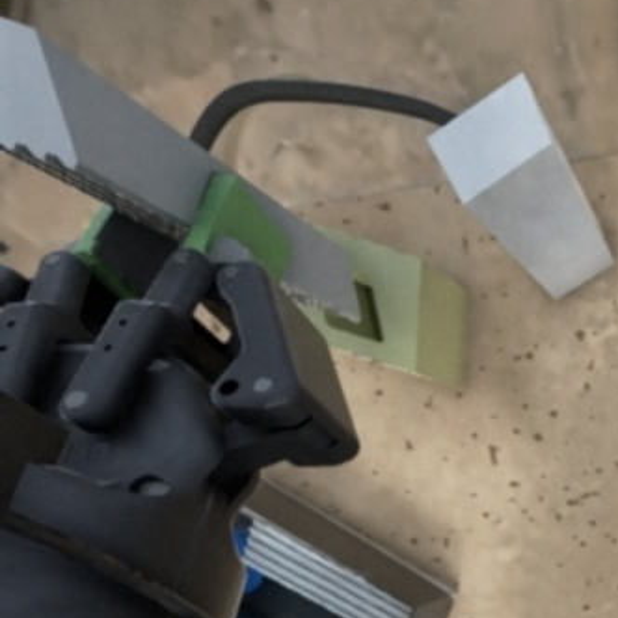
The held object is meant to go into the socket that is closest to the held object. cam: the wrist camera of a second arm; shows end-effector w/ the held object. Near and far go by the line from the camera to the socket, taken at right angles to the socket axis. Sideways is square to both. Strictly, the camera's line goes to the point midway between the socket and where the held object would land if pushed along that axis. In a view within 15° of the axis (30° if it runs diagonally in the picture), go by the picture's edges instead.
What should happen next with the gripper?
Tilt the held object's back end 4.1 deg toward the bottom of the picture, pivoting on its leading end. Shift the held object 4.4 mm toward the bottom of the picture and 2.2 mm away from the viewer. Then slide it straight in.
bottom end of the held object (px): (323,278)
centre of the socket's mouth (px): (347,300)
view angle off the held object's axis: 37.9 deg
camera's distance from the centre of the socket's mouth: 36.6 cm
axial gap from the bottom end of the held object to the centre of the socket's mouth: 19.5 mm
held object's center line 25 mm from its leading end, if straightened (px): (278,256)
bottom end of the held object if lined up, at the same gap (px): (317,287)
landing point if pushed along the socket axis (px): (352,293)
